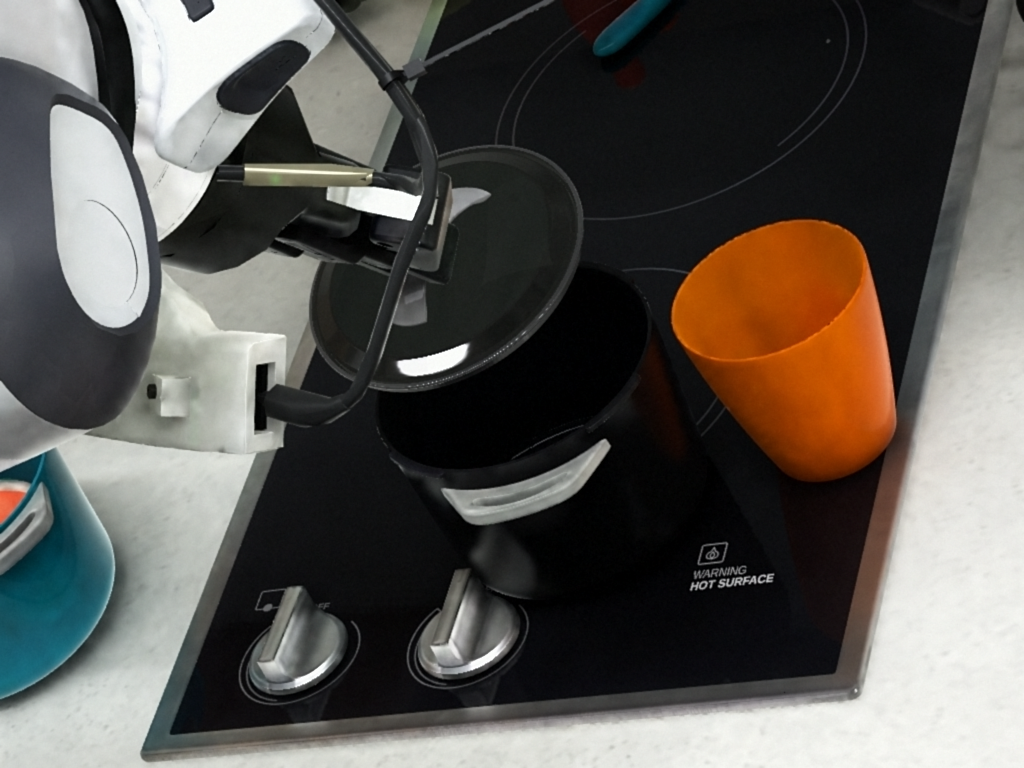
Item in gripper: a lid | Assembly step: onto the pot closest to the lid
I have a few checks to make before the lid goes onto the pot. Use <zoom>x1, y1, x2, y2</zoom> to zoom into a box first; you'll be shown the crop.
<zoom>260, 70, 760, 570</zoom>
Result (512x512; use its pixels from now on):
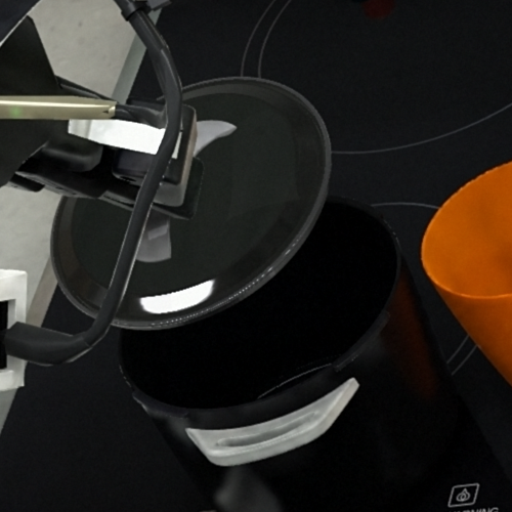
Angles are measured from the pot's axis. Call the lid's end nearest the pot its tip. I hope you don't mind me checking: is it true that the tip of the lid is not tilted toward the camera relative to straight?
Yes
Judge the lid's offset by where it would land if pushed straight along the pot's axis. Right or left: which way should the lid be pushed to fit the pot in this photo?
It should be pushed to the right.
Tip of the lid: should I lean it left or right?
Left.
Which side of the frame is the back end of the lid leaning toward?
Left
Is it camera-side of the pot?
Yes.
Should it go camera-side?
No.
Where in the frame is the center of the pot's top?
(258, 302)
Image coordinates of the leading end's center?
(193, 206)
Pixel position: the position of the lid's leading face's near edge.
(244, 298)
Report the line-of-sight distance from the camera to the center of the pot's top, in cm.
145.3 cm
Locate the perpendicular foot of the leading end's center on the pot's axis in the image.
(202, 195)
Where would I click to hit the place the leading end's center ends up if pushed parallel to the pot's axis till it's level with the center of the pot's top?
(249, 313)
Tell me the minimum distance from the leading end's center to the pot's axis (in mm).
6.2
